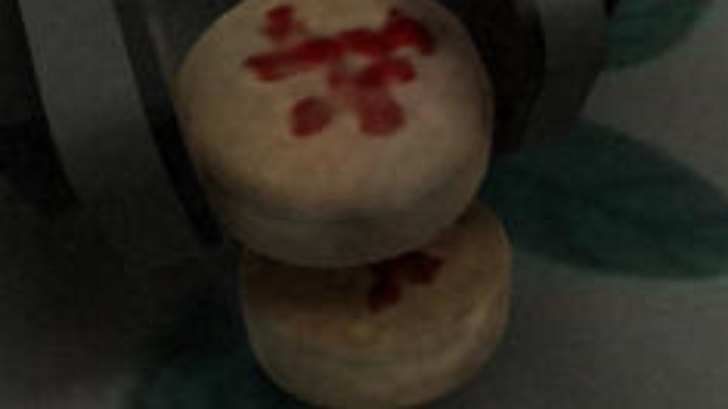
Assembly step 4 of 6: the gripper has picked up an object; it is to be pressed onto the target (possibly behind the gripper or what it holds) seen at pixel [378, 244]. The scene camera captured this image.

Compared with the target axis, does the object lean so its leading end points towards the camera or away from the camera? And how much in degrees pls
away, 17 degrees
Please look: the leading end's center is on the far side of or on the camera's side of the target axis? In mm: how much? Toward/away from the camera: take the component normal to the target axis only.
far side, 2 mm
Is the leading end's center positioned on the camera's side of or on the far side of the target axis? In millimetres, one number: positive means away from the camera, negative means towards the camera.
2
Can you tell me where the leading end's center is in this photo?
(347, 148)
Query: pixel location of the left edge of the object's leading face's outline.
(196, 160)
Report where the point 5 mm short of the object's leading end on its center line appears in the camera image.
(342, 112)
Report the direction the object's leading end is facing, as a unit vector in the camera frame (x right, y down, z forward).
[-0.12, 0.61, 0.78]
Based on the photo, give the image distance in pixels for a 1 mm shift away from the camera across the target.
7.3
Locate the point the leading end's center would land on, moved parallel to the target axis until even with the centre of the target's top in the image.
(353, 235)
